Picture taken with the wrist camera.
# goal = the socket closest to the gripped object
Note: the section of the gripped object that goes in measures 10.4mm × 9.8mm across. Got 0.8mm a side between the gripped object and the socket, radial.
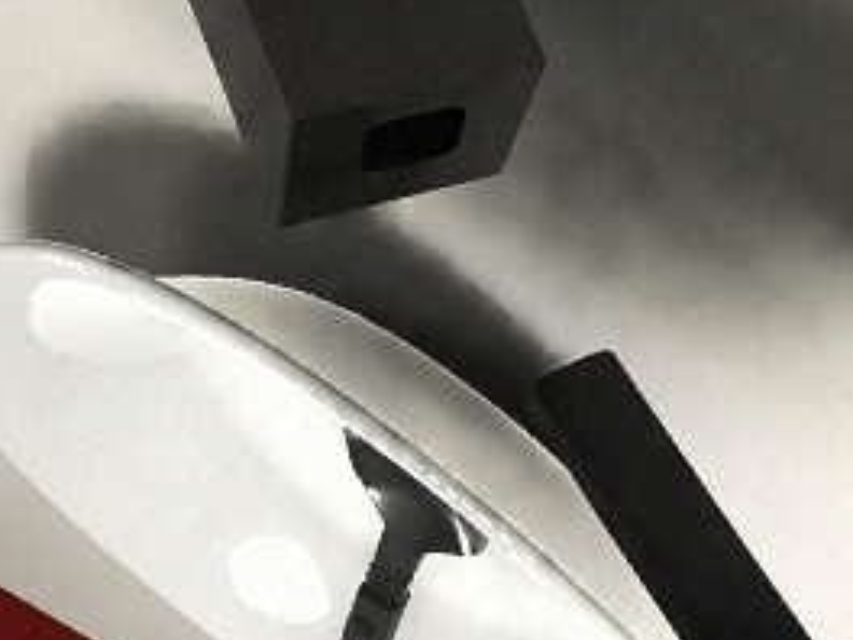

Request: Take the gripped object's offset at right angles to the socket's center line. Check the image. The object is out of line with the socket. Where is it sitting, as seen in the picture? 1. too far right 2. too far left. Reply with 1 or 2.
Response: 1
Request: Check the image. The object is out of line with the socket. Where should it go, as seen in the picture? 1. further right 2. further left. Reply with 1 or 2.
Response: 2
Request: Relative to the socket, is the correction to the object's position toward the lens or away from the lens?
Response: Away from the lens
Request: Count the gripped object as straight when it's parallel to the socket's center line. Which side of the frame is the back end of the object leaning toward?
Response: Right
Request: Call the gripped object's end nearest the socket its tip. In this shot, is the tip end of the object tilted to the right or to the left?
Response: It's tilted to the left.
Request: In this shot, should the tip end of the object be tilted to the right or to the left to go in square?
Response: It should be tilted to the right.
